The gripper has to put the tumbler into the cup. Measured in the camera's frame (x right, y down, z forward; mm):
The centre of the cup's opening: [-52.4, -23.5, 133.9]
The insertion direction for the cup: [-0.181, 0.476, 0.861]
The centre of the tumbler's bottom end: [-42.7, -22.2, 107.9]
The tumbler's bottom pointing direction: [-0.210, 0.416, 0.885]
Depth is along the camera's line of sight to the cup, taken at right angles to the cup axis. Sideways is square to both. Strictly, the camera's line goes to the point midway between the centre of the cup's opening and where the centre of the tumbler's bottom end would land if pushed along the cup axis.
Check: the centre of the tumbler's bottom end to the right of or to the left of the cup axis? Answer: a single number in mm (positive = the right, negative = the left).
0
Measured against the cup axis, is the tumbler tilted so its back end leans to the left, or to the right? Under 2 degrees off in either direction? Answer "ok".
ok
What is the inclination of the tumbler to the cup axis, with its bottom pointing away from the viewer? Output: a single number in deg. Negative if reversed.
4
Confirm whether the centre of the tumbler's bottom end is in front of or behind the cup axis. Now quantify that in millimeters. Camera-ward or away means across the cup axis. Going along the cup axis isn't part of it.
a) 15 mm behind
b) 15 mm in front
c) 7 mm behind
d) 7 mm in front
b
